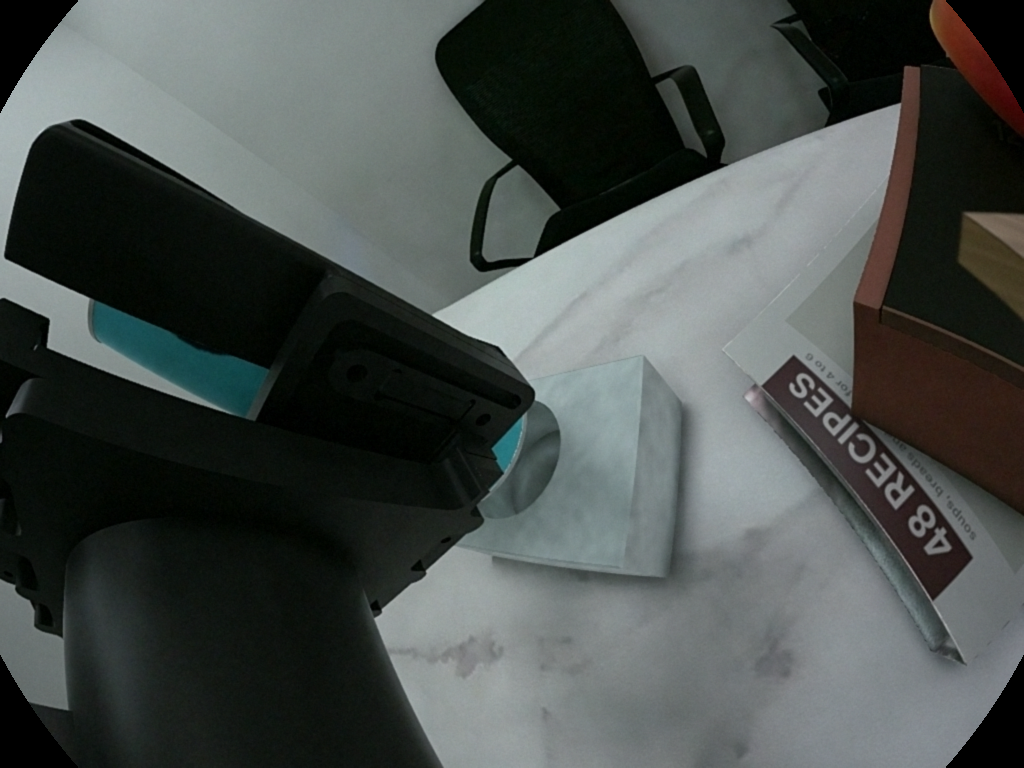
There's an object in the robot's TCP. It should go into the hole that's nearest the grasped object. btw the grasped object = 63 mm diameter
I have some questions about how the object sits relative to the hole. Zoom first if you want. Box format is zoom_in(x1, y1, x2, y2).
zoom_in(380, 360, 630, 610)
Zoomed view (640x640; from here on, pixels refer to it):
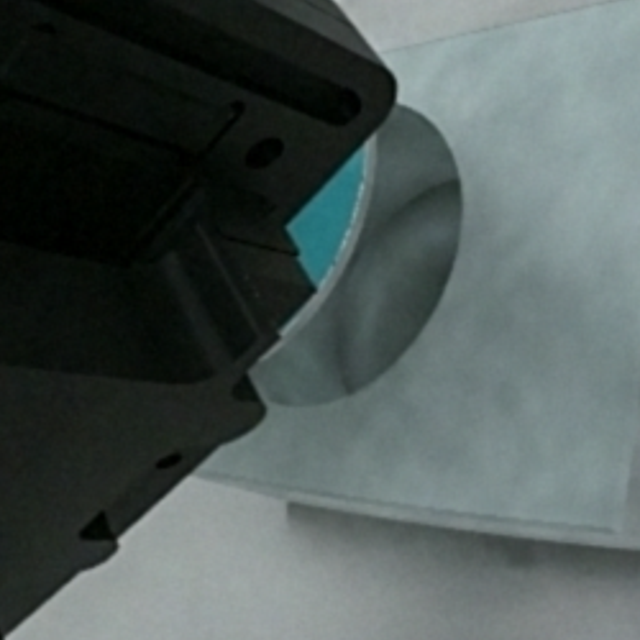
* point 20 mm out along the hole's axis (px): (255, 210)
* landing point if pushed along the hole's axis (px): (325, 246)
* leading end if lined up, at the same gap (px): (249, 207)
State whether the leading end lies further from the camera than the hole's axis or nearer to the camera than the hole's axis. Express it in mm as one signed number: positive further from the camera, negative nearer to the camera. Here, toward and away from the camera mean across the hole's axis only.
0.7
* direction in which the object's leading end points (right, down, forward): [0.69, 0.43, 0.58]
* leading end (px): (247, 206)
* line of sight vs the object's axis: 55°
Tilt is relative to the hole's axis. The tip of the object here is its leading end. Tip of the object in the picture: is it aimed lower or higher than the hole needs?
higher
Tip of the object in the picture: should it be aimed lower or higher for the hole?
lower
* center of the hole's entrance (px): (327, 247)
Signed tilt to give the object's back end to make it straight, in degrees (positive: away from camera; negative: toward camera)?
-2°
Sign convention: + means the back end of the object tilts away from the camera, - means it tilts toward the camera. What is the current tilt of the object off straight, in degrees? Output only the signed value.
+2
